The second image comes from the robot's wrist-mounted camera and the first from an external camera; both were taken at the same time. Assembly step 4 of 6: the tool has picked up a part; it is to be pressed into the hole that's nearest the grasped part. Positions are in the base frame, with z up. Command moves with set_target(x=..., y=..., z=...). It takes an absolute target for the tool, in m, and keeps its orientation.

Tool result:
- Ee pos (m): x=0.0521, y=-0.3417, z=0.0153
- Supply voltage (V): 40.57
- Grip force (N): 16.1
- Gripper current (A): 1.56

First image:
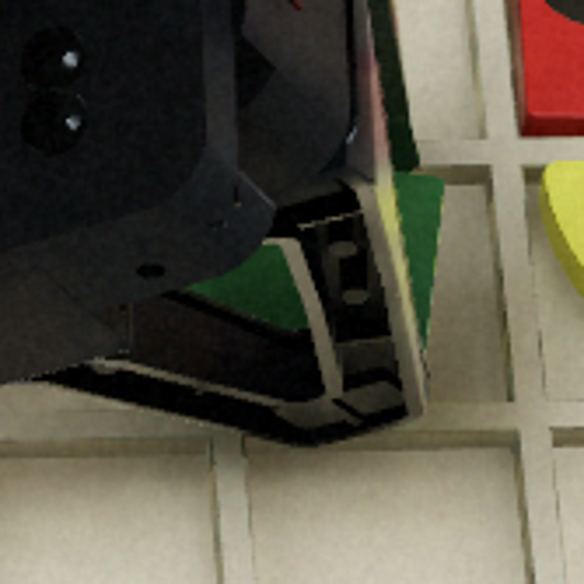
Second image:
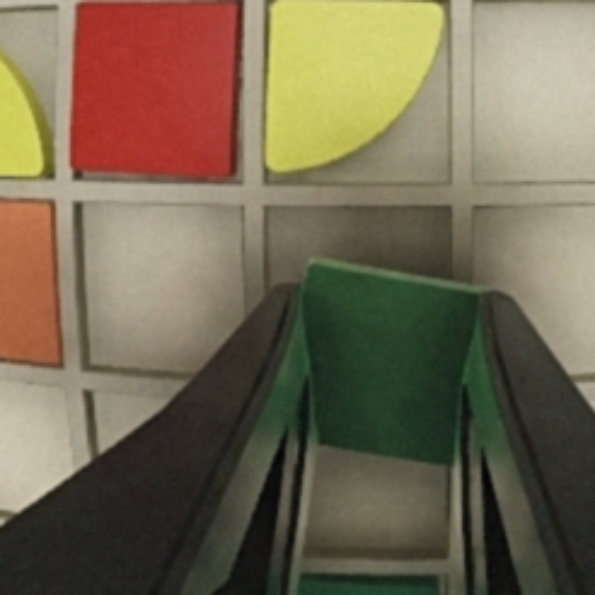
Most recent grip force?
16.1 N
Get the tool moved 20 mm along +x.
set_target(x=0.0721, y=-0.3417, z=0.0153)
